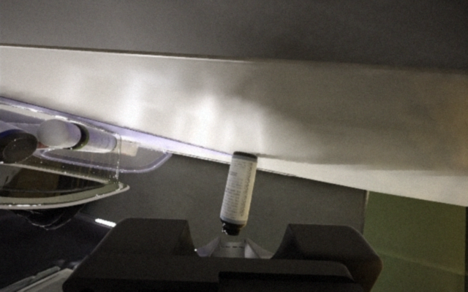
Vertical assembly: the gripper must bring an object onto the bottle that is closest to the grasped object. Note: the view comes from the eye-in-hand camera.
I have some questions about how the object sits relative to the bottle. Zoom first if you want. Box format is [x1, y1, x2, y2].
[170, 190, 270, 290]
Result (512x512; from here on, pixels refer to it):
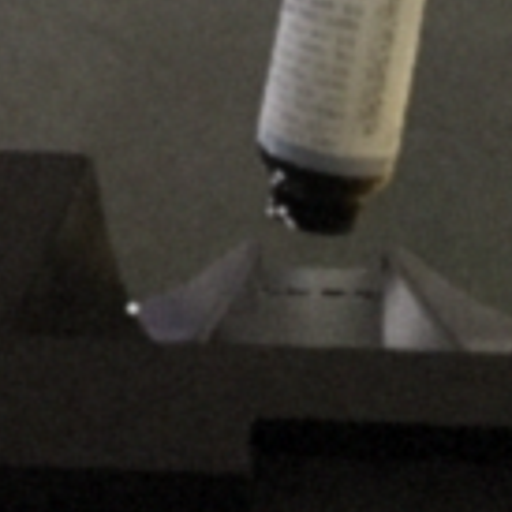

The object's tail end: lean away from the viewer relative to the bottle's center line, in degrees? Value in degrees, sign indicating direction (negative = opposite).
-23

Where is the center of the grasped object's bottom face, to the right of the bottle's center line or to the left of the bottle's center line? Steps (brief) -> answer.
Leading end at x=322, y=270, bottle at x=313, y=215
Gap along the axis ≈ 7.6 mm
Pushed straight on, it lands at x=331, y=223
Its miss has a component of 19.0 px to the right
Scale that way ≈ 5.9 px/mm
Offset = 19.0 / 5.9 = 3.2 mm
Answer: Right

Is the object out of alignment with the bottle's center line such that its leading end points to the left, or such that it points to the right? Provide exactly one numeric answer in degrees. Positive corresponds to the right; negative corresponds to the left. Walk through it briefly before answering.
Leading end at x=322, y=270
10 mm back along its center line: x=320, y=340
If it were straight, that would be at x=310, y=332
The difference has a component of 10.3 px to the right
At about 6.13 px/mm, that's 10.3 / 6.13 = 1.7 mm
Its tail end leans asin(1.7 / 10) = 10° that way, so its leading end points to the left
Answer: -10

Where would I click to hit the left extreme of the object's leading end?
x=259, y=267

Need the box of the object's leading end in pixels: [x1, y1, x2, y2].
[259, 267, 385, 272]

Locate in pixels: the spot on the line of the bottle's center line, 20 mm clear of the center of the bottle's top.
x=290, y=338

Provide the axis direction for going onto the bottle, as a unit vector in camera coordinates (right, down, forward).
[0.19, -0.97, 0.12]

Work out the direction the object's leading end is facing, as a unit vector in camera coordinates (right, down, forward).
[0.04, -0.86, 0.51]

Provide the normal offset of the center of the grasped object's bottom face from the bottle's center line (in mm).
3.7 mm
